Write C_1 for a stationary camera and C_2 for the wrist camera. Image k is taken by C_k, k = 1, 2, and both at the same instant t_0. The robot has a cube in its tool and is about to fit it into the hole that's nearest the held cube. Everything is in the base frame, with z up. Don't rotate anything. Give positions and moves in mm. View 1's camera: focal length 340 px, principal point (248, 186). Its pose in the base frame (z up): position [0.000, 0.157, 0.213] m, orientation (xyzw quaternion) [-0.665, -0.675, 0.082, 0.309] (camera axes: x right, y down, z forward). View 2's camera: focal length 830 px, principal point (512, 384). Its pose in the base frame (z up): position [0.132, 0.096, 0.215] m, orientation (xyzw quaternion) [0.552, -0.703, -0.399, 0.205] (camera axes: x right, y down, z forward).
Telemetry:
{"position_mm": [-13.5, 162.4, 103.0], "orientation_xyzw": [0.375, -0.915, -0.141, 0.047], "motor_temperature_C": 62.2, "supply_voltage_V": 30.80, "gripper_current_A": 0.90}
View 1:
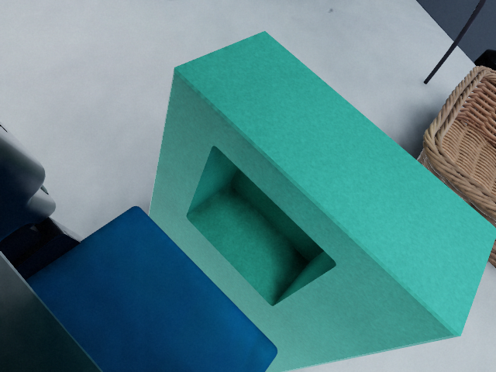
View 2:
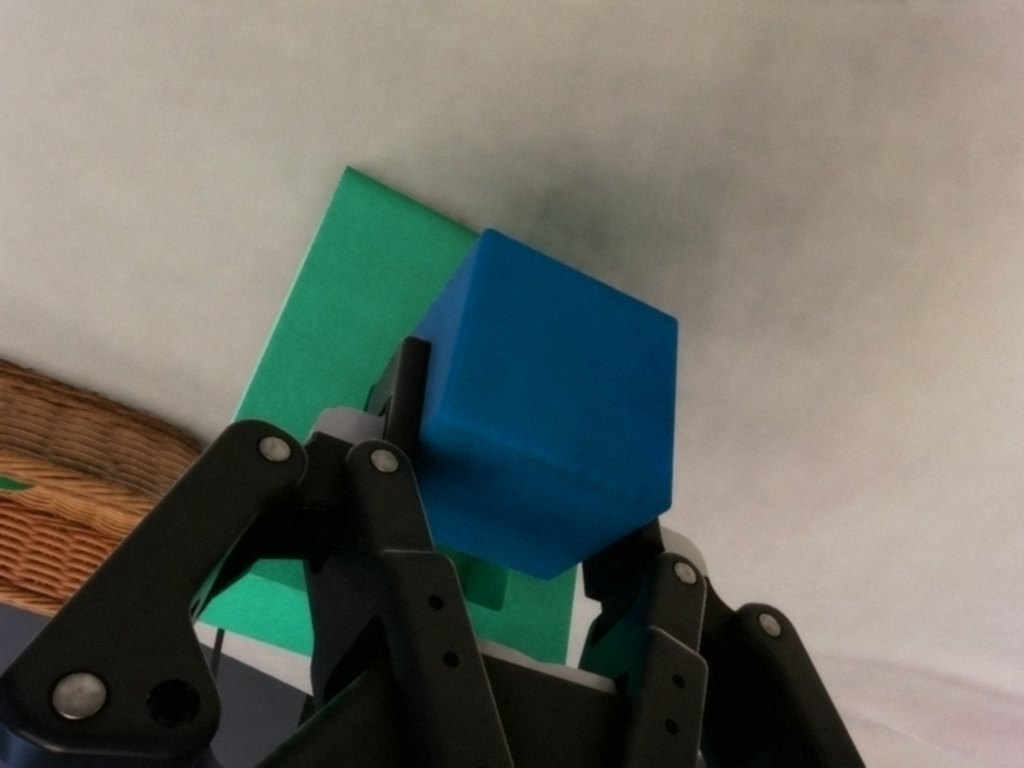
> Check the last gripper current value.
0.90 A

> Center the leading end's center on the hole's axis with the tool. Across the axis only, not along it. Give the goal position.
[-15.4, 160.6, 97.8]
